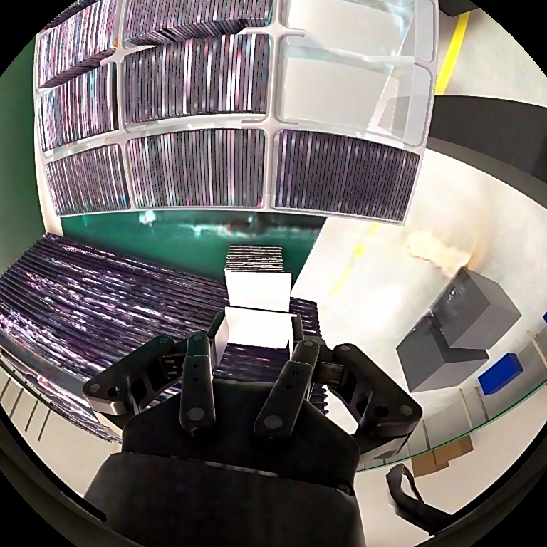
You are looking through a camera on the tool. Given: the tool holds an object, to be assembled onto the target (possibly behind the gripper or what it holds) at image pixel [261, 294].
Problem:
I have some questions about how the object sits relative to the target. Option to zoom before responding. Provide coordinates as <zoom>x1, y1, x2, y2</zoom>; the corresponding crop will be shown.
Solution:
<zoom>210, 240, 320, 350</zoom>
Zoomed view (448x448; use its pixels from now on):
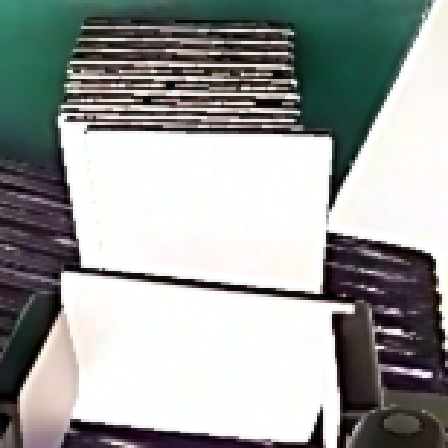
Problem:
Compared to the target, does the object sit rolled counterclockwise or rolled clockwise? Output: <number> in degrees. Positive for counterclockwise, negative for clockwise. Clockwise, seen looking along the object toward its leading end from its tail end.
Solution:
-8
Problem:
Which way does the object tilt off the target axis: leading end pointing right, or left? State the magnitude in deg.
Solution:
left, 1°
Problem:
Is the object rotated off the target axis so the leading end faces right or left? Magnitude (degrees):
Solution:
left, 1°
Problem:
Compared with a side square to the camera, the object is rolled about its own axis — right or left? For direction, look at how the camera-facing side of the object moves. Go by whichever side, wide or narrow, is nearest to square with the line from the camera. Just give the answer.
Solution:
right
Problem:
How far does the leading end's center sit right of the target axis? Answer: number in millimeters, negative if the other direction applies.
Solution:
0.4
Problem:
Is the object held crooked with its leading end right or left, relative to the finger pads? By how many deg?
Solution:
Unclear from this view: somewhere between 12° left and 40° right. A closer look or another angle would help.
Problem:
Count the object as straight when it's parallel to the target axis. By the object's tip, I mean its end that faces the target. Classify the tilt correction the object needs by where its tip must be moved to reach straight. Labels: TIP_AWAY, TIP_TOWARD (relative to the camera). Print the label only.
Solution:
TIP_AWAY
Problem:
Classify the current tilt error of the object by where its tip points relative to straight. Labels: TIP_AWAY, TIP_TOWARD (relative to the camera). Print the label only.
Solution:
TIP_TOWARD
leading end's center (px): (198, 358)
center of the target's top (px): (210, 220)
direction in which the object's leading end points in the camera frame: [0.03, -0.66, 0.75]
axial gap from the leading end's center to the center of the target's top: 35.2 mm
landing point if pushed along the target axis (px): (211, 224)
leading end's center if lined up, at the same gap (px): (196, 355)
